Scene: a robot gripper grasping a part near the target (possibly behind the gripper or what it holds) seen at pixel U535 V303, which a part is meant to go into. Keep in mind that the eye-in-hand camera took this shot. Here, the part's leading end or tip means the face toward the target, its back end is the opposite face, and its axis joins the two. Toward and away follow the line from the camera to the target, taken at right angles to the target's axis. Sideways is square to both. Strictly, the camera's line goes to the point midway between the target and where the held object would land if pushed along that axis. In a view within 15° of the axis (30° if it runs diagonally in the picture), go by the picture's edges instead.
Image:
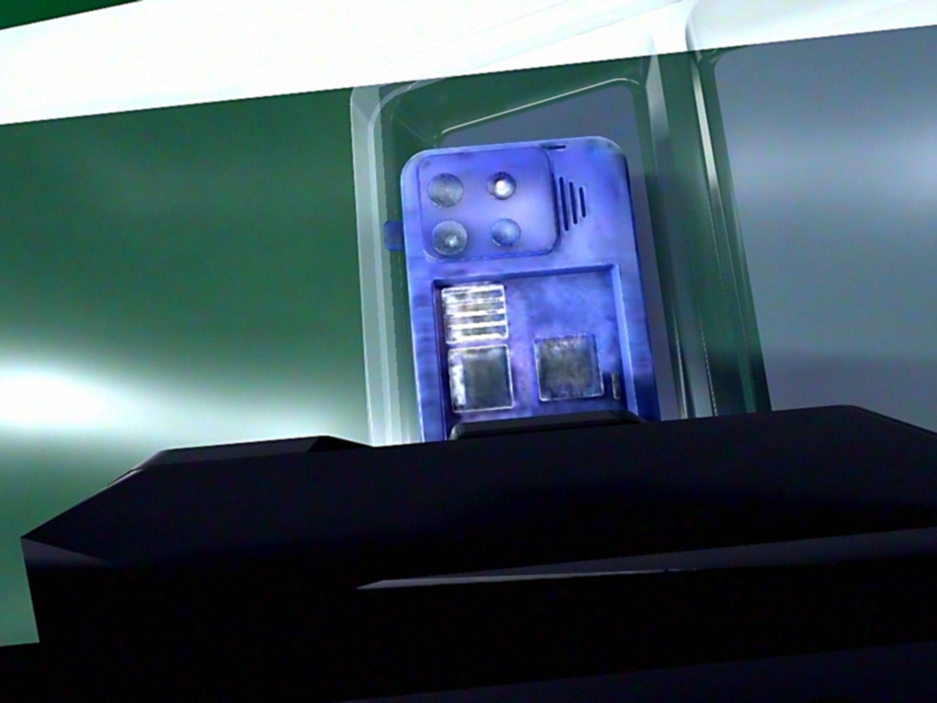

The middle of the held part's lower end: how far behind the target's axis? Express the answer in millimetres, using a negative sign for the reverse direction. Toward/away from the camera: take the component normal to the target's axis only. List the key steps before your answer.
Leading end at (522, 414), target at (535, 303)
Gap along the axis ≈ 16.8 mm
Pushed straight in, it lands at (539, 415)
Its miss has a component of 48.4 px toward the viewer
Scale that way ≈ 3.49 px/mm
Offset = 48.4 / 3.49 = 13.9 mm
Answer: -13.9

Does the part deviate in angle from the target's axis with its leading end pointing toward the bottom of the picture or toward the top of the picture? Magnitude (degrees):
9° down

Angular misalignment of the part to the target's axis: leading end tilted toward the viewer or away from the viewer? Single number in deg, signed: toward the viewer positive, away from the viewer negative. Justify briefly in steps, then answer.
Leading end at (522, 414)
10 mm back along its center line: (526, 413)
If it were straight, that would be at (510, 413)
The difference has a component of 13.9 px toward the viewer
At about 4.25 px/mm, that's 13.9 / 4.25 = 3.3 mm
Its back end leans asin(3.3 / 10) = 19° that way, so its leading end points away from the viewer
Answer: -19

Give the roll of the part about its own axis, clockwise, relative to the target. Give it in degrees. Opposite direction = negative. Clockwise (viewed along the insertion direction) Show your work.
Across its leading end, its midline runs from (498, 167) to (550, 692)
Matched to the target, that would run from (496, 167) to (551, 692)
So it's rolled about 0°
Answer: 0

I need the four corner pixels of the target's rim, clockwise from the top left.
(387, 90), (650, 2), (744, 602), (423, 598)

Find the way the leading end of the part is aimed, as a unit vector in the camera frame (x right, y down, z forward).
[0.00, 0.13, 0.99]

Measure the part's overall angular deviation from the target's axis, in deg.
21
